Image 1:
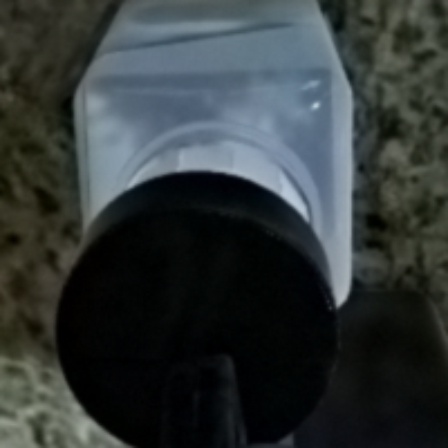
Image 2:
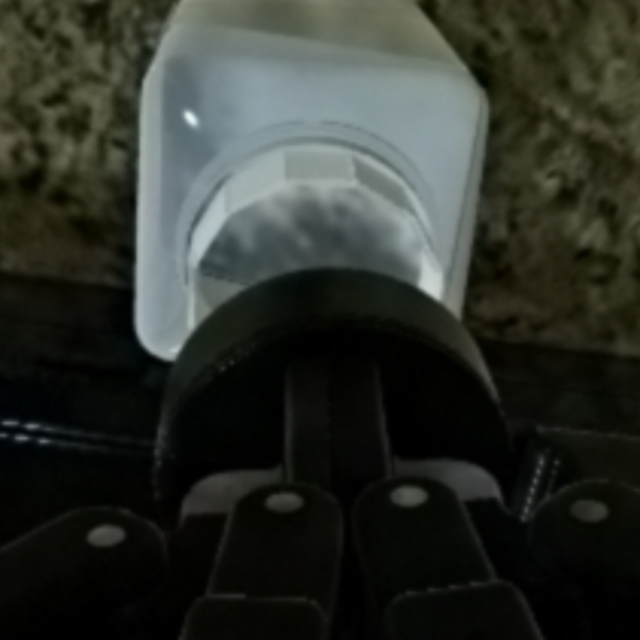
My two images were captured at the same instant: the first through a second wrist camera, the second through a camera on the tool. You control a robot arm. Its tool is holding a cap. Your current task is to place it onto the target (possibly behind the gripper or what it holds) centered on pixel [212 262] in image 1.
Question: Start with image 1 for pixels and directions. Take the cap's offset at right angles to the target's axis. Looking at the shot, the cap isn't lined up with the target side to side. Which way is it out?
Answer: Left
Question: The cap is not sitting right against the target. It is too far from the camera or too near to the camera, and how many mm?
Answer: Too near to the camera, by 7 mm.
